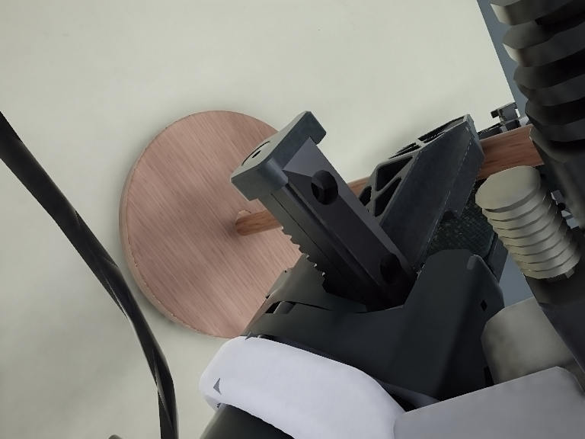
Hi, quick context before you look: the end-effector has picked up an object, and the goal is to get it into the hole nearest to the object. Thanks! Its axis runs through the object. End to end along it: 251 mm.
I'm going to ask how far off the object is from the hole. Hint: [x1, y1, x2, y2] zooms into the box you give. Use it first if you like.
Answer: [180, 180, 280, 280]
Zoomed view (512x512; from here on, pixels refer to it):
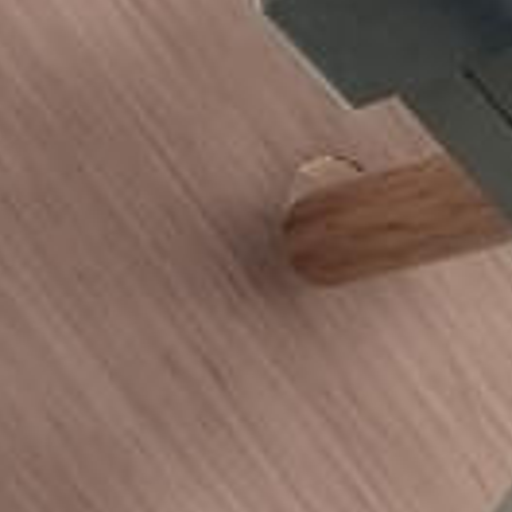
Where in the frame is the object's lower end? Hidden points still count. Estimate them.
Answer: [323, 239]
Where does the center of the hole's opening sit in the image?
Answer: [335, 206]
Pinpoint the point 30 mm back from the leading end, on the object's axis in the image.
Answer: [463, 200]
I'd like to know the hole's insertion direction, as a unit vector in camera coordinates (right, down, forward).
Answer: [-0.61, 0.16, 0.77]
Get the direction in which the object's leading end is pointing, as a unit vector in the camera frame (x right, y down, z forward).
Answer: [-0.60, 0.15, 0.79]
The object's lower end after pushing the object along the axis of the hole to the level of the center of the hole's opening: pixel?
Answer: [288, 250]
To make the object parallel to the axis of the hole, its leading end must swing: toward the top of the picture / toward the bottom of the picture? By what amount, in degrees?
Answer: 0°
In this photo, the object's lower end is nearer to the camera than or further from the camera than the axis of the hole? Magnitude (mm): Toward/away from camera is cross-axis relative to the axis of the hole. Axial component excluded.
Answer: nearer, 8 mm
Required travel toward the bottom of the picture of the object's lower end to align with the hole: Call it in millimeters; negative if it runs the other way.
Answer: -3
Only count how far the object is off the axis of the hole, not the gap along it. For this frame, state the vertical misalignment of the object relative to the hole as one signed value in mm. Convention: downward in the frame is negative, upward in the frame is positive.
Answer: -3 mm
